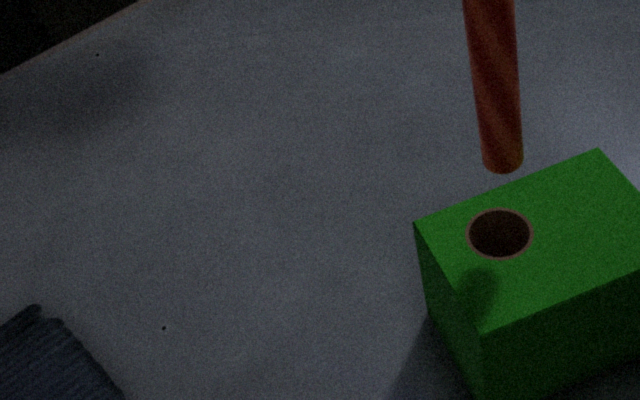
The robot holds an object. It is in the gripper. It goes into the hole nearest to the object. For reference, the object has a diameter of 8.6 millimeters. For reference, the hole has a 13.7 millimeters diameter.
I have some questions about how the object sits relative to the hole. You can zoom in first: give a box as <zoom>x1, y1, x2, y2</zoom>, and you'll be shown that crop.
<zoom>350, 40, 640, 330</zoom>
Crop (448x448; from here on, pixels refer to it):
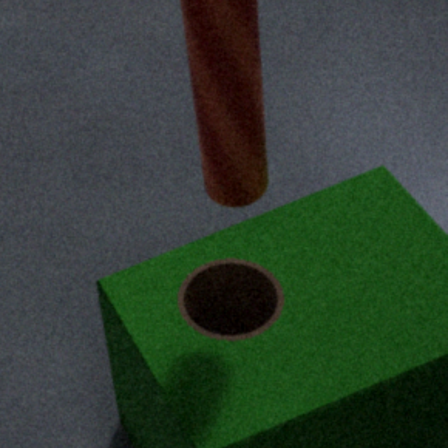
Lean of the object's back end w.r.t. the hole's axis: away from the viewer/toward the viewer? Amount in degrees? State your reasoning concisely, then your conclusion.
If it were straight, the object would be seen about 43° from end-on
It's seen about 38° from end-on
Its back end leans 43 - 38 = 5° toward the viewer, so its bottom points away from the viewer
Final answer: toward, 5°
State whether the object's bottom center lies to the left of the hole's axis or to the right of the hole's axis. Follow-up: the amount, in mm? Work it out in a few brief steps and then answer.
Bottom at (236, 184), hole at (230, 298)
Gap along the axis ≈ 21.5 mm
Pushed straight in, it lands at (238, 281)
Its miss has a component of 8.7 px to the right
Scale that way ≈ 6.8 px/mm
Offset = 8.7 / 6.8 = 1.3 mm
Final answer: right, 1.3 mm
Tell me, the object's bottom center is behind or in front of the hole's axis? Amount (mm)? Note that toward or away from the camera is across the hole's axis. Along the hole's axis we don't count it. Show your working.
Bottom at (236, 184), hole at (230, 298)
Gap along the axis ≈ 21.5 mm
Pushed straight in, it lands at (238, 281)
Its miss has a component of 17.1 px away from the viewer
Scale that way ≈ 5.2 px/mm
Offset = 17.1 / 5.2 = 3.3 mm
Final answer: behind, 3.3 mm
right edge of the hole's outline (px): (277, 297)
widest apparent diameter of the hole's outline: 94 px
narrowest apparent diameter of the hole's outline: 72 px
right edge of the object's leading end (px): (268, 182)
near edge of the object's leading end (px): (237, 209)
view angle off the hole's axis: 38°
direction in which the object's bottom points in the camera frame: [0.25, 0.57, 0.78]
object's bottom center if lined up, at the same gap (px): (227, 202)
